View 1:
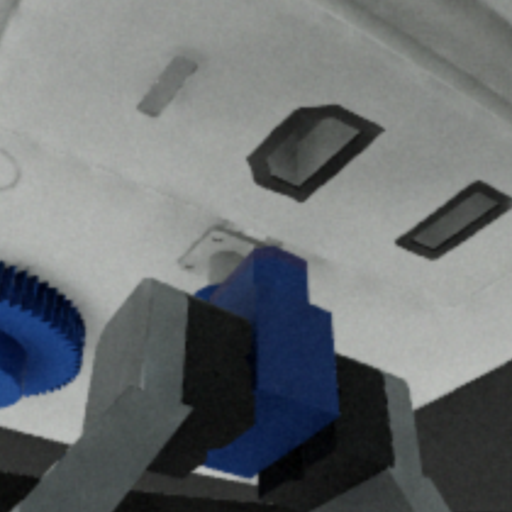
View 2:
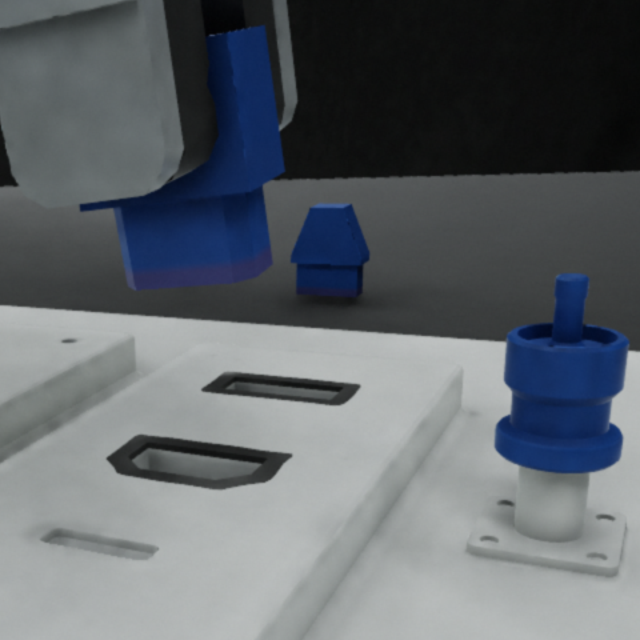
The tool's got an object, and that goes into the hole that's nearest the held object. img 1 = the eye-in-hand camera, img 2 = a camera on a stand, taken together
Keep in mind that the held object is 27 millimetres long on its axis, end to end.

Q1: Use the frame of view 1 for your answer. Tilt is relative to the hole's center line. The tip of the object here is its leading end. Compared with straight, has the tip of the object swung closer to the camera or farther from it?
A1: farther
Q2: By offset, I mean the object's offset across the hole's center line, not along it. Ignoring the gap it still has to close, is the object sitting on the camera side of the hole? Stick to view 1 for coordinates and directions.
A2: Yes
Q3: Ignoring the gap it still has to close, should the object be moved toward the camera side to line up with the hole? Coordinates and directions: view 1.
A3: No
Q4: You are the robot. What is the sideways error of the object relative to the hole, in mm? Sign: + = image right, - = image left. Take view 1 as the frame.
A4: -9 mm
